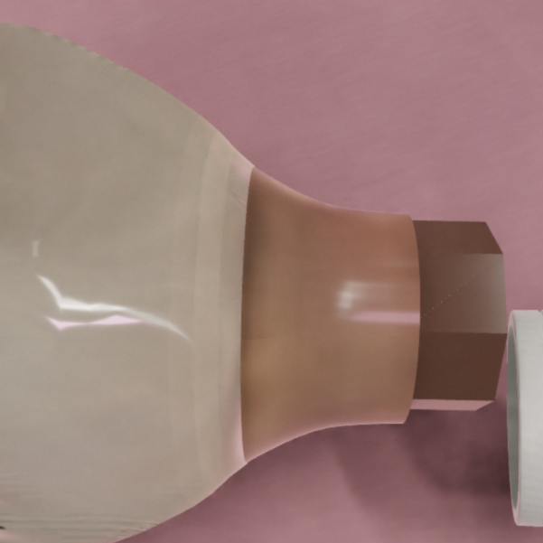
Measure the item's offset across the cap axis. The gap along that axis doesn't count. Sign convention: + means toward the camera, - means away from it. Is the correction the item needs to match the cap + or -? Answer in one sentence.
The correction is -.

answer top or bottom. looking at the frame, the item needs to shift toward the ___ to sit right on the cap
bottom

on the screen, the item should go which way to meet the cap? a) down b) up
a

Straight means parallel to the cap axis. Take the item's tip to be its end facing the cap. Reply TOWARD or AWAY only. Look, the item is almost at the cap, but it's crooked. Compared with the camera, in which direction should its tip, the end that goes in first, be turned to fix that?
TOWARD

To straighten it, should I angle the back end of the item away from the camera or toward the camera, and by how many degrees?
Away from the camera, 14 degrees
